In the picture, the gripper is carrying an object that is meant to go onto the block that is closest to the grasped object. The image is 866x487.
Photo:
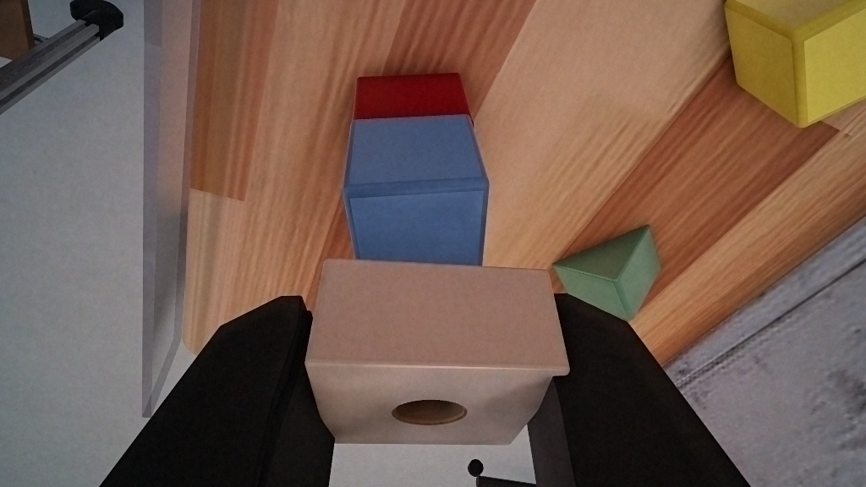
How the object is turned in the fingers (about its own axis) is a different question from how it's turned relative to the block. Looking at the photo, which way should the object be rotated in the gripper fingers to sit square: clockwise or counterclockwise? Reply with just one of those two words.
counterclockwise
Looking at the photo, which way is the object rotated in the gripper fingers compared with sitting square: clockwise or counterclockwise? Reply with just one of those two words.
clockwise
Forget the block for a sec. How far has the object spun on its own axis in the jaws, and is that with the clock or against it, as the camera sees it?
8 degrees with the clock
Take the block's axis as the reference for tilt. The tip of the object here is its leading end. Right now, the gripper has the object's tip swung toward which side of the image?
Right
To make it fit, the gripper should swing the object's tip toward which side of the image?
Left
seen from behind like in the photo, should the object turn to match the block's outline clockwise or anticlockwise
anticlockwise
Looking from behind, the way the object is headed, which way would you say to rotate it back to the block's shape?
Counterclockwise.
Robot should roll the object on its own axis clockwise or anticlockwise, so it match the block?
anticlockwise
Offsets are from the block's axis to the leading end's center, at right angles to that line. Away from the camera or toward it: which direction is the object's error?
Toward the camera.
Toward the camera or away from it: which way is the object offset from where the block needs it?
Toward
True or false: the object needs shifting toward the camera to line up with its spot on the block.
False
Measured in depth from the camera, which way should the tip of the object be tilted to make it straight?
Away from the camera
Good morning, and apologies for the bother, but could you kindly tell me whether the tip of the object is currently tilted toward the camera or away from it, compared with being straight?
Toward
